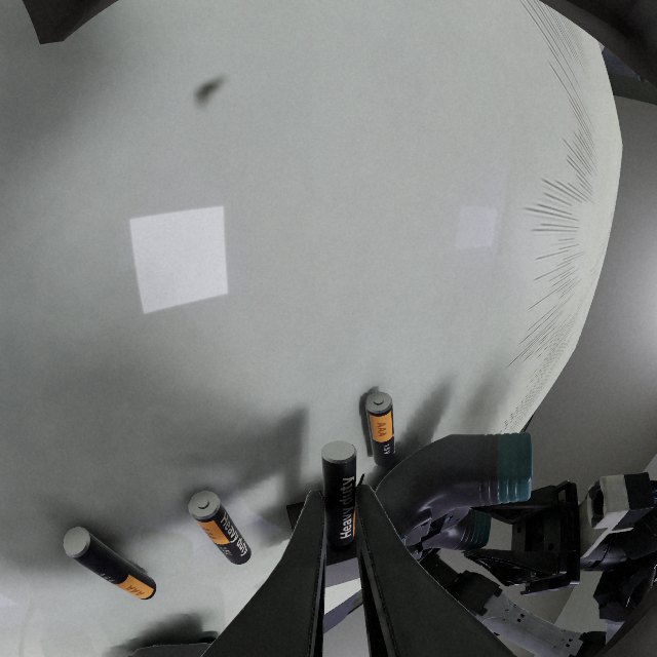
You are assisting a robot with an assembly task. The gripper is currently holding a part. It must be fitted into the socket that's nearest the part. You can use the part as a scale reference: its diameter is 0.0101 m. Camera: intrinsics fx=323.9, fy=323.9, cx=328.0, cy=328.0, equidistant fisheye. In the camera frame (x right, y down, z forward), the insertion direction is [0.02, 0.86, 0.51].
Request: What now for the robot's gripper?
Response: Swing the part's rear end 11.8° closer to the camera, pivoting on its leading end. Then slide it straight in.
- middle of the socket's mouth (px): (340, 539)
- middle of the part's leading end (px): (340, 537)
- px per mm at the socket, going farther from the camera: 2.3
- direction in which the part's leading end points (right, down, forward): [0.03, 0.95, 0.32]
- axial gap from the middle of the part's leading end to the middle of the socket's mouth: 1 mm
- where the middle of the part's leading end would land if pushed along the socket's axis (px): (340, 538)
